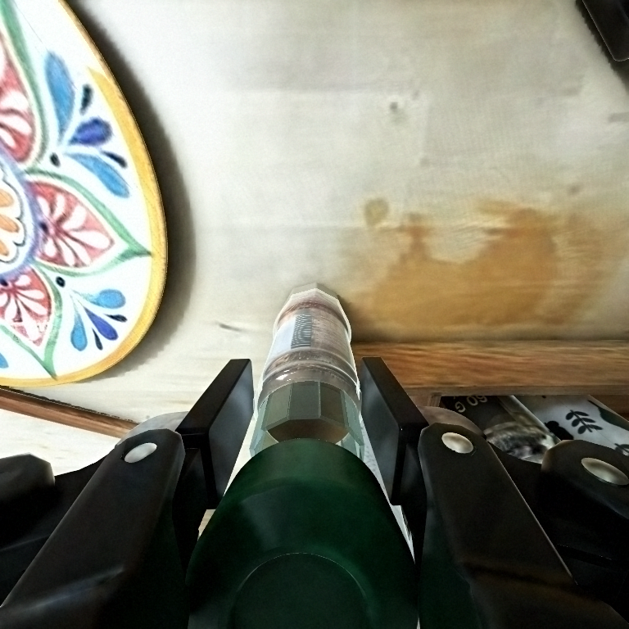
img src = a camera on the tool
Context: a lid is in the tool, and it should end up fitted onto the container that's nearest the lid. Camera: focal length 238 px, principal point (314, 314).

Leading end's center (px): (305, 522)
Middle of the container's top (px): (307, 457)
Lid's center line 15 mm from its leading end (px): (301, 595)
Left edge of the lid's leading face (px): (221, 519)
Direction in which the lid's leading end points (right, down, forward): [0.00, 0.02, 1.00]
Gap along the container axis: 16 mm
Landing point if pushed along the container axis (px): (307, 457)
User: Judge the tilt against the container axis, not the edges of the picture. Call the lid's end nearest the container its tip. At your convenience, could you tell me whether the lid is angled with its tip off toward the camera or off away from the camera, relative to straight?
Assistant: Away
